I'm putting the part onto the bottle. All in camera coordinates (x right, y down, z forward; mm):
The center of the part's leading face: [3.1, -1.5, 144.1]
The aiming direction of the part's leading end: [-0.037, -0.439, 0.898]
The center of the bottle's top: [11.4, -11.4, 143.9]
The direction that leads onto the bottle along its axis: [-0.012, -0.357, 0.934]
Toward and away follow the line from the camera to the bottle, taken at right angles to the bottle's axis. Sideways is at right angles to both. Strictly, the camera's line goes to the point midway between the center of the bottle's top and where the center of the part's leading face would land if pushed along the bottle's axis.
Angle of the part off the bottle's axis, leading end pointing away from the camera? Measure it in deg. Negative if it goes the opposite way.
-5.3
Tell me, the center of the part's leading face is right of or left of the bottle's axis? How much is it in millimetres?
left, 10 mm
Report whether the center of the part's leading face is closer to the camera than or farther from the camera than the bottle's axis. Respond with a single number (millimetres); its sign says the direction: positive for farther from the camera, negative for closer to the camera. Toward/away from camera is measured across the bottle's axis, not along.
+8
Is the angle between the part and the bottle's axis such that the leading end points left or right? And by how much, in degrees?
left, 0.4°
